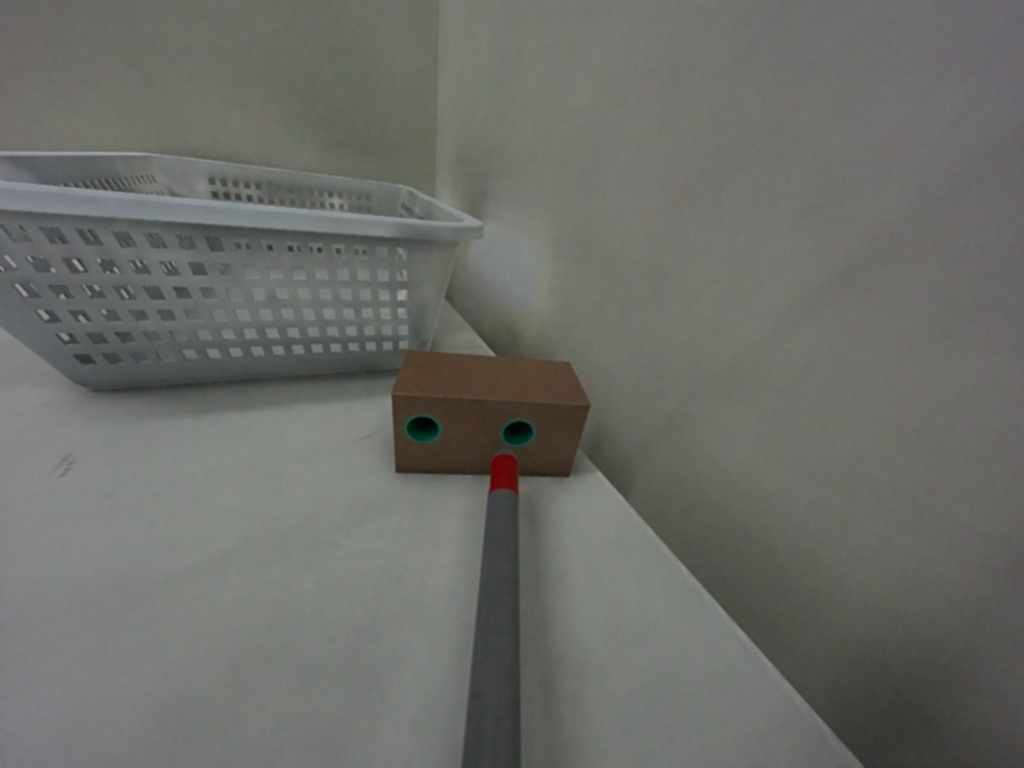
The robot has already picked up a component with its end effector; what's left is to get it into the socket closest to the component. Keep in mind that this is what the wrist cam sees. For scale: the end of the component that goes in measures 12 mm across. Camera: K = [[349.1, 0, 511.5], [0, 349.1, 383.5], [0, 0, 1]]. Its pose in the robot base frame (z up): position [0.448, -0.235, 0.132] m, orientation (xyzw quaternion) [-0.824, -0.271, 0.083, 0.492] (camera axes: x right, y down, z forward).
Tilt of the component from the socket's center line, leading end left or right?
Right

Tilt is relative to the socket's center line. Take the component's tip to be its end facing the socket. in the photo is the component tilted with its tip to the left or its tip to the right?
right

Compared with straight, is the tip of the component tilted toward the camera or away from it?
The tip is tilted 5° away from the camera.

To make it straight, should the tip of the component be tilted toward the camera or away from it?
The tip should be tilted 5° toward the camera.

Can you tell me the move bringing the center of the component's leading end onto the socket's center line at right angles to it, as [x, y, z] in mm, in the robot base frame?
[5.8, 4.4, 0.5]

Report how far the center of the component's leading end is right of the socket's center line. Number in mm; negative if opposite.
-7.2

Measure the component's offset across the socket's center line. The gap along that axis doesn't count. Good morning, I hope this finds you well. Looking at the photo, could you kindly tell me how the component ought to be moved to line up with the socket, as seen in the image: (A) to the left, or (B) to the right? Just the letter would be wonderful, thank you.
B

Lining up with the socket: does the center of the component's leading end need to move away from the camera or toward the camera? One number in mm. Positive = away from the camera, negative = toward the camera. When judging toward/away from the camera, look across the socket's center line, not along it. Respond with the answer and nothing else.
+1.2

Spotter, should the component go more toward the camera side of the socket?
No

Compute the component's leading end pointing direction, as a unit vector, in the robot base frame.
[-0.52, 0.86, -0.05]
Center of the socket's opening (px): [518, 433]
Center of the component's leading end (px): [505, 454]
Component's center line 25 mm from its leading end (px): [503, 496]
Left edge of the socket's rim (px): [503, 435]
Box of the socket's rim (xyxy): [503, 421, 533, 444]
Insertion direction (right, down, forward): [-0.09, -0.52, 0.85]
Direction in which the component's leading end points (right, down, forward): [0.01, -0.46, 0.89]
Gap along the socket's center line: 14.3 mm
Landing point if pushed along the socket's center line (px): [502, 433]
